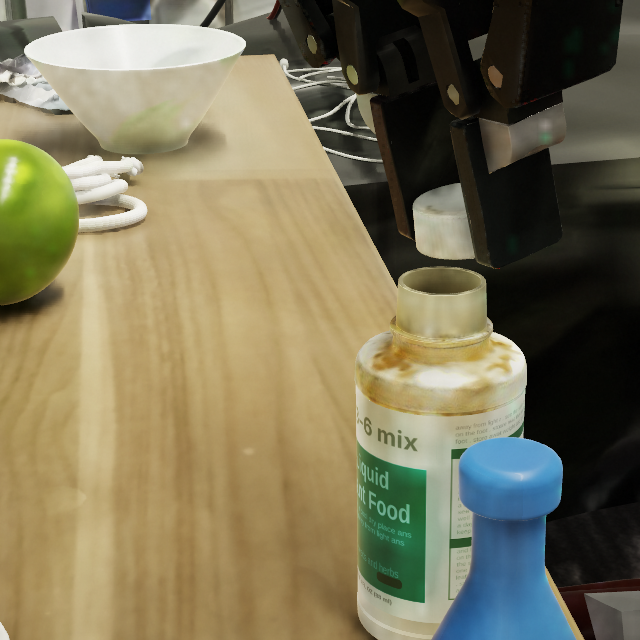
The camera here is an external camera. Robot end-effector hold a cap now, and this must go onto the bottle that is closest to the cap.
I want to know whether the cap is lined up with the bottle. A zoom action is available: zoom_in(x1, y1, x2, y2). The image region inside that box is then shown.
zoom_in(390, 160, 620, 390)
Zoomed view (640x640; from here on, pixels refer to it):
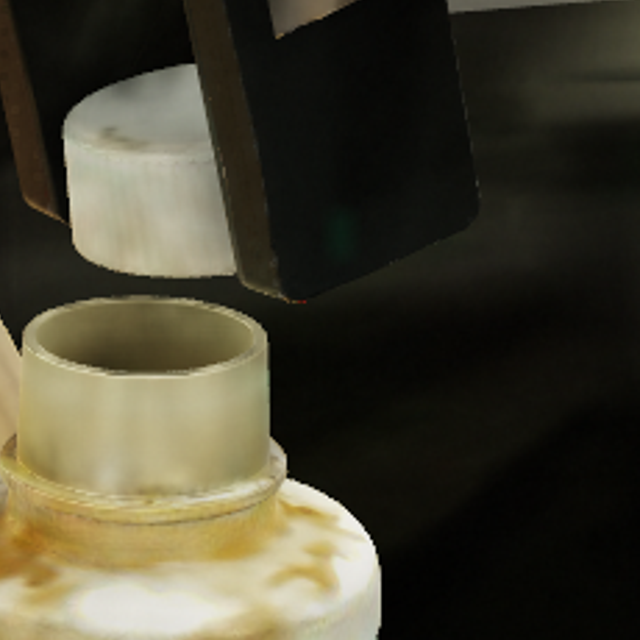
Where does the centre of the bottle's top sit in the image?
[144, 334]
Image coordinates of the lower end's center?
[226, 225]
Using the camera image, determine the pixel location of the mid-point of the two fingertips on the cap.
[249, 228]
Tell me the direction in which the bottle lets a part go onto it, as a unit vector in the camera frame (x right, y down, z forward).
[0.02, 0.94, 0.35]
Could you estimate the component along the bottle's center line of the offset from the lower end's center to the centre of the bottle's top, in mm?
7 mm
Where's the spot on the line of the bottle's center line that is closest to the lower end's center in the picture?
[145, 253]
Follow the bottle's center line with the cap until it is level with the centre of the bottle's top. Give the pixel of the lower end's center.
[225, 305]
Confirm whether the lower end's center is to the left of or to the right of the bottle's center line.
right
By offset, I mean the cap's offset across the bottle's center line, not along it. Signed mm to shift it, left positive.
7 mm
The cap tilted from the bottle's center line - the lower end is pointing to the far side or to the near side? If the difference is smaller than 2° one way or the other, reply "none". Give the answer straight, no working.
none
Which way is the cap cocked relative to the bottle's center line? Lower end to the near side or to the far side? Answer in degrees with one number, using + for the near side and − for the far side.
-1.4
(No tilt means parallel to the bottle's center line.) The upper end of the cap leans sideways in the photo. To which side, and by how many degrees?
Left, 7.2°
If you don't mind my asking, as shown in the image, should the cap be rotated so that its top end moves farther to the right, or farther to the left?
Its top end should move 7.2° farther to the right.
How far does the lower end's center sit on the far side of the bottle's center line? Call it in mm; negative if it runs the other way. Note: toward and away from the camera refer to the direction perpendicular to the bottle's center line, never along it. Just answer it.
+8
